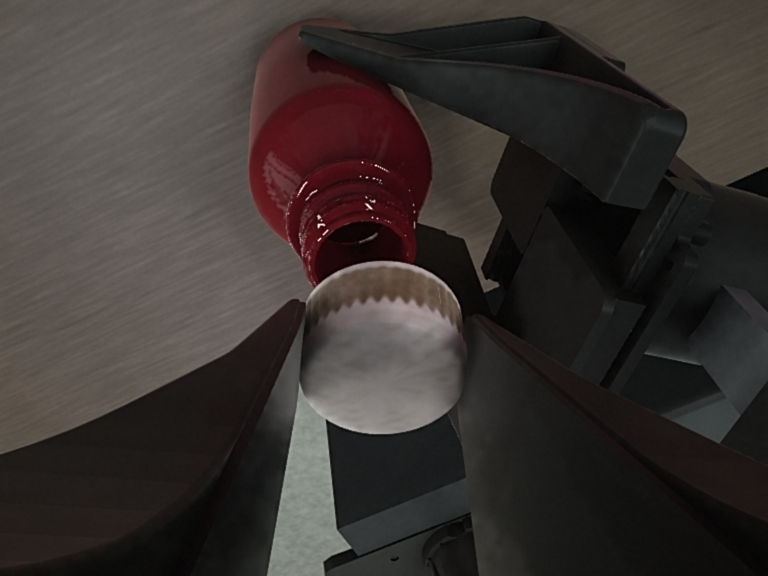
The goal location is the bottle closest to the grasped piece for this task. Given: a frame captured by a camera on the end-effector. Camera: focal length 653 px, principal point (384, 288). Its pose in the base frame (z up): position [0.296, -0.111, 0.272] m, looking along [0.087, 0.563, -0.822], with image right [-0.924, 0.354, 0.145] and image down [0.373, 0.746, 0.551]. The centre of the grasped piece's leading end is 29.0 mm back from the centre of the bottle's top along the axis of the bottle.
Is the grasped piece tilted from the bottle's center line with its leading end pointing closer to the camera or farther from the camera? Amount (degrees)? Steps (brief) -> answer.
If it were straight, the grasped piece would be seen about 38° from end-on
It's seen about 42° from end-on
Its rear end leans 42 - 38 = 4° farther from the camera, so its leading end points closer to the camera
Answer: 4° closer

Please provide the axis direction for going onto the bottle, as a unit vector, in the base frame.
[0.00, 0.00, -1.00]

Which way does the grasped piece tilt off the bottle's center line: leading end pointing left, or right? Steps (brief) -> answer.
Leading end at (381, 324)
10 mm back along its center line: (383, 362)
If it were straight, that would be at (389, 357)
The difference has a component of 7.1 px left
At about 5.65 px/mm, that's 7.1 / 5.65 = 1.3 mm
Its rear end leans asin(1.3 / 10) = 7° that way, so its leading end points right
Answer: Right

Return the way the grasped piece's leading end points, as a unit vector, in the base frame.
[-0.14, -0.05, -0.99]

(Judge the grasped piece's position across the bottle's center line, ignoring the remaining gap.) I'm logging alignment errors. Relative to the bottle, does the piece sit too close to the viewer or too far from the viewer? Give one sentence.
It sits too close to the viewer.

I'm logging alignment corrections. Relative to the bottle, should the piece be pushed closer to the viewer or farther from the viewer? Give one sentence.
It should be pushed farther from the viewer.

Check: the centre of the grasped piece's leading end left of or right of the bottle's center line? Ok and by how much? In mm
1.0 mm right

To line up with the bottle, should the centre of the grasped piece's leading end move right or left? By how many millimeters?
1.0 mm left

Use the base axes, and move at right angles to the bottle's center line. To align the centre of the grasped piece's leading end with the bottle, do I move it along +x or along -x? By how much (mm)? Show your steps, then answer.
Move right ≈ -1.0 mm, along [-0.98, 0.19, 0.00]
Move farther from the camera ≈ 4.0 mm, along [0.19, 0.98, 0.00]
x: -1.0 × -0.98 + 4.0 × 0.19 = 1.7 mm
Answer: 1.7 mm +x
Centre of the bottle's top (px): (362, 263)
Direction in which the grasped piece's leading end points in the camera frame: [-0.03, -0.63, 0.78]
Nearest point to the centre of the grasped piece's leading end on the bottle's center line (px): (379, 341)
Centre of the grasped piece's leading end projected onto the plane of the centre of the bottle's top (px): (363, 247)
